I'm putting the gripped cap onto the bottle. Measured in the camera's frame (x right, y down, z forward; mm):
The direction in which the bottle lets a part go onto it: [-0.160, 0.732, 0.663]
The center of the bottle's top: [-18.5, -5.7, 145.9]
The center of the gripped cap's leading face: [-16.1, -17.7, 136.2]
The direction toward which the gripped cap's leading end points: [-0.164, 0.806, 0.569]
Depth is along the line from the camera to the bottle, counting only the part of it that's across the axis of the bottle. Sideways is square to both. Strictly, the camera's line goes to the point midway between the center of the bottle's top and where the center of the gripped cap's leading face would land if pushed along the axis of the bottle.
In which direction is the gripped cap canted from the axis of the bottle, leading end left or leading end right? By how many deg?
0 deg
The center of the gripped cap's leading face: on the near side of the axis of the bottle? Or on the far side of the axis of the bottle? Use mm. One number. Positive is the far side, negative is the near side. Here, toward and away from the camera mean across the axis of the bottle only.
1
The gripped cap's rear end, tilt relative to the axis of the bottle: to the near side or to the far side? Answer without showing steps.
Far side
